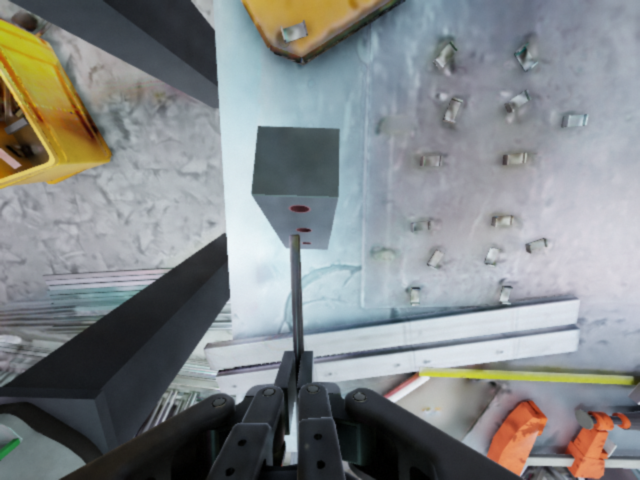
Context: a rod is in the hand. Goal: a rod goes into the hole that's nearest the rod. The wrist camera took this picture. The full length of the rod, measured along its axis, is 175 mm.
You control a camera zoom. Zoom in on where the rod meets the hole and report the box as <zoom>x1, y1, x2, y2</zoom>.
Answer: <zoom>240, 210, 340, 310</zoom>
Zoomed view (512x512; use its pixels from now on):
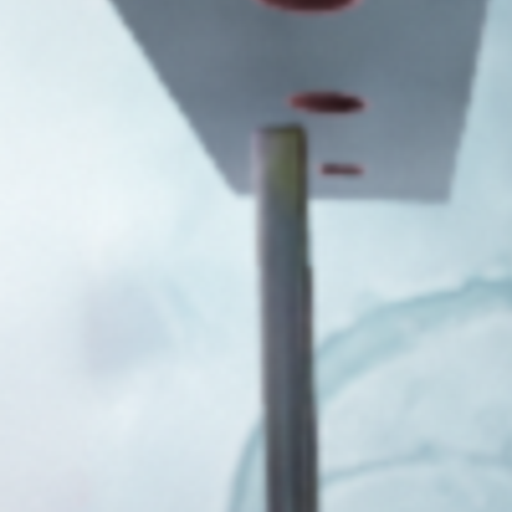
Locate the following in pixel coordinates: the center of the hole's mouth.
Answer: (327, 103)
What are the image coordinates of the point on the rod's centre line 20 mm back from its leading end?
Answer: (285, 305)
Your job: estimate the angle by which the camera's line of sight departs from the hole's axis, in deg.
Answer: 74.9
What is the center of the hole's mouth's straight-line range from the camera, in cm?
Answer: 14.5 cm
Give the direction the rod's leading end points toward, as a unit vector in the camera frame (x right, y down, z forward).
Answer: [-0.03, -1.00, -0.03]
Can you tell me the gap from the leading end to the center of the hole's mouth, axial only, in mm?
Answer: 2.9
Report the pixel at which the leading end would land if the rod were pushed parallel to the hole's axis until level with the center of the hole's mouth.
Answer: (280, 99)
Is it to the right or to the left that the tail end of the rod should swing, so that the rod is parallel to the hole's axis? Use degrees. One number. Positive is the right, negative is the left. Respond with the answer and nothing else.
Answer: -4.9
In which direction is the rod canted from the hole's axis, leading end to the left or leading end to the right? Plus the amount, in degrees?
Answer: 4.9 degrees left
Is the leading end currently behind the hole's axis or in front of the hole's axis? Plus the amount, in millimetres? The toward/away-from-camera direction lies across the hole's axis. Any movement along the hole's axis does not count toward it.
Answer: 0.5 mm in front
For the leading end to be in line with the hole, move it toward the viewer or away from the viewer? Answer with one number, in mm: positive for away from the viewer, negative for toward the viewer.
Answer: 0.5
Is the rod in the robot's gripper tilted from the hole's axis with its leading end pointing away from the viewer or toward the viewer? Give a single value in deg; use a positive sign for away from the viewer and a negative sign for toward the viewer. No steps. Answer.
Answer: -14.1
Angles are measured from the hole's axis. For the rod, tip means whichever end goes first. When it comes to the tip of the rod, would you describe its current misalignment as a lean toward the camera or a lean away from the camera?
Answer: Toward
